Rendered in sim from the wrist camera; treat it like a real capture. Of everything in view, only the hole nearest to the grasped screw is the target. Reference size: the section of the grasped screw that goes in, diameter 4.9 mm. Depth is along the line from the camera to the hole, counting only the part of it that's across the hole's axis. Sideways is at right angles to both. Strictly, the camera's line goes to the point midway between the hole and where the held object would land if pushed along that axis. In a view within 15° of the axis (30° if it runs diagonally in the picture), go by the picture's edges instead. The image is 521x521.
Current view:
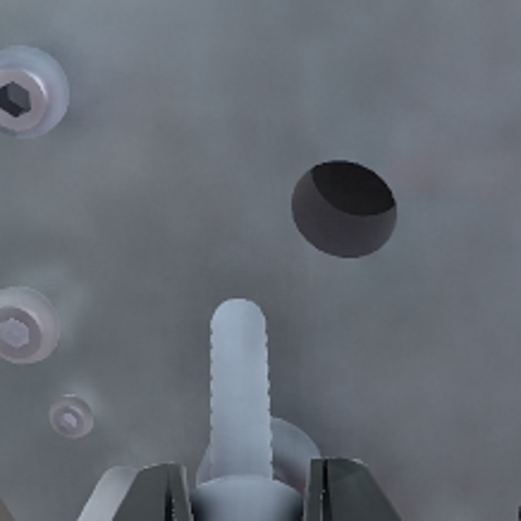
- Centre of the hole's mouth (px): (343, 209)
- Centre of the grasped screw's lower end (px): (238, 317)
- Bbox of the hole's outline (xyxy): [292, 161, 397, 258]
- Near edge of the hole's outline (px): (364, 165)
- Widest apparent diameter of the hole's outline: 108 px
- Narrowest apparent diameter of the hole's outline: 95 px
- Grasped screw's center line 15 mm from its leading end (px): (240, 442)
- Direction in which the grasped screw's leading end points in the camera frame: [-0.02, -0.48, 0.88]
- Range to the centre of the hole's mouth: 12.4 cm
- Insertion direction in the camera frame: [0.25, -0.32, 0.92]
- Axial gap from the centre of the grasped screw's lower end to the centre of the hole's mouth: 8.9 mm
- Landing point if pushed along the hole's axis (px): (261, 270)

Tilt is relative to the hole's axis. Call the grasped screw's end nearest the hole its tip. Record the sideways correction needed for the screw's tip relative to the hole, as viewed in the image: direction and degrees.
Right, 18°

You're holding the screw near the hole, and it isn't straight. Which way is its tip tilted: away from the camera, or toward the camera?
toward

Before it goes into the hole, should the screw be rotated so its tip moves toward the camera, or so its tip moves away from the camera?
It should be rotated so its tip moves away from the camera.

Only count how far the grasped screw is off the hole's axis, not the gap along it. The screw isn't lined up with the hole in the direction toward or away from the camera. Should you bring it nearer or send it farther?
Nearer
